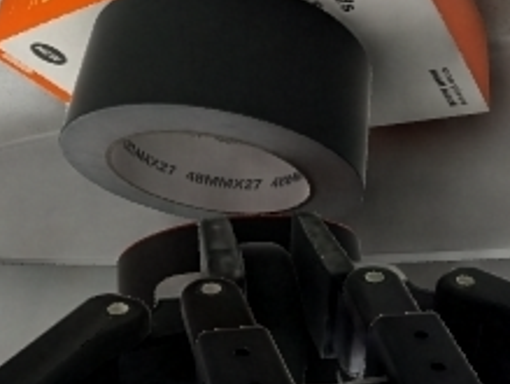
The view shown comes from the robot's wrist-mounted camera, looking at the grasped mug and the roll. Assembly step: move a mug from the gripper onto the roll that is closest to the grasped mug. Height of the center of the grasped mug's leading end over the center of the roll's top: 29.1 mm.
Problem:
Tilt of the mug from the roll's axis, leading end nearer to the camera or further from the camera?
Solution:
further
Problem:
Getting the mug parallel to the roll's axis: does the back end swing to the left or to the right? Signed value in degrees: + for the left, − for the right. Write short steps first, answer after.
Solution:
Leading end at (238, 258)
10 mm back along its center line: (241, 285)
If it were straight, that would be at (234, 285)
The difference has a component of 6.7 px to the right
At about 2.79 px/mm, that's 6.7 / 2.79 = 2.4 mm
Its back end leans asin(2.4 / 10) = 14° that way, so its leading end points to the left
So: 14
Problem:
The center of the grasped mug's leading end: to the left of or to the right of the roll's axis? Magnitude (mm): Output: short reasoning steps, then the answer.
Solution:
Leading end at (238, 258), roll at (209, 178)
Gap along the axis ≈ 29.1 mm
Pushed straight on, it lands at (251, 184)
Its miss has a component of 42.4 px to the right
Scale that way ≈ 2.64 px/mm
Offset = 42.4 / 2.64 = 16.1 mm
So: right, 16.1 mm
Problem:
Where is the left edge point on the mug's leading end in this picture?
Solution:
(117, 264)
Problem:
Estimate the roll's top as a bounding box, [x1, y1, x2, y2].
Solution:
[59, 104, 364, 228]
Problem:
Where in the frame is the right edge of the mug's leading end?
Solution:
(355, 250)
